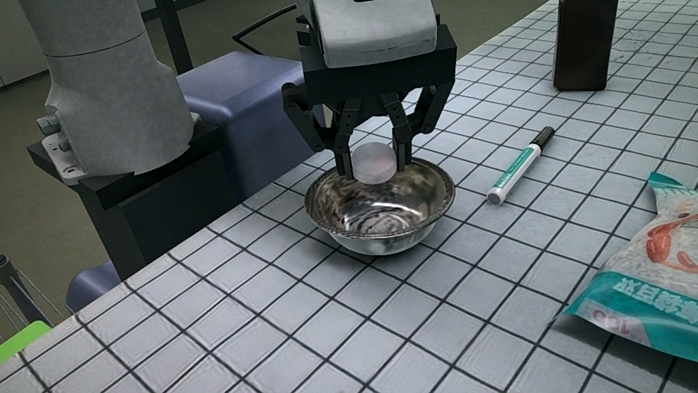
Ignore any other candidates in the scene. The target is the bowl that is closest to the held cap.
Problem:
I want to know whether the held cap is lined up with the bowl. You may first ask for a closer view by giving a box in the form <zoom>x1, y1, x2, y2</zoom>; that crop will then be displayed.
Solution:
<zoom>210, 20, 480, 290</zoom>
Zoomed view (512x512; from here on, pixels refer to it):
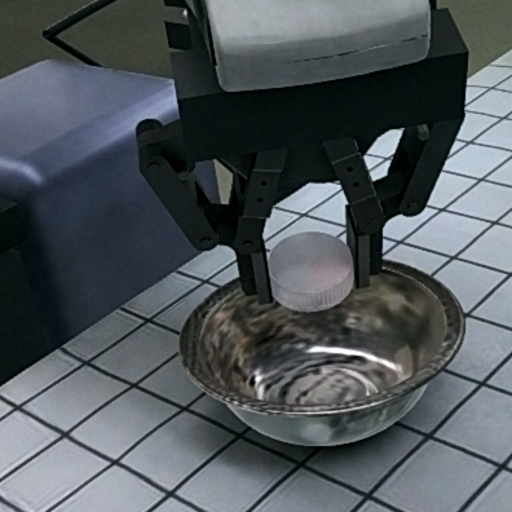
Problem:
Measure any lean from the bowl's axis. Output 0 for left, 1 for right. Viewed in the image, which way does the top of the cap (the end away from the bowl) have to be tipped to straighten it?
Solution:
0
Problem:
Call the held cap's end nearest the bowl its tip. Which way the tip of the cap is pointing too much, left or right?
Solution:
It points too much to the left.
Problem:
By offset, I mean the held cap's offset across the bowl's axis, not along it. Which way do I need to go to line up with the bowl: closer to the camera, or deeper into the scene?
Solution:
Closer to the camera.
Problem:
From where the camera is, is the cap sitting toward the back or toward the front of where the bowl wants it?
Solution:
back
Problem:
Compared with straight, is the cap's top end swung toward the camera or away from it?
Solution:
The top end is swung toward the camera.
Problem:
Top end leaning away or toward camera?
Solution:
toward
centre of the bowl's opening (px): [320, 323]
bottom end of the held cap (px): [310, 281]
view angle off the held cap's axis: 46°
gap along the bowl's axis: 13.0 mm
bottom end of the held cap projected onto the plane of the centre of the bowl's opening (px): [313, 304]
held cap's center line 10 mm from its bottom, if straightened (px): [308, 263]
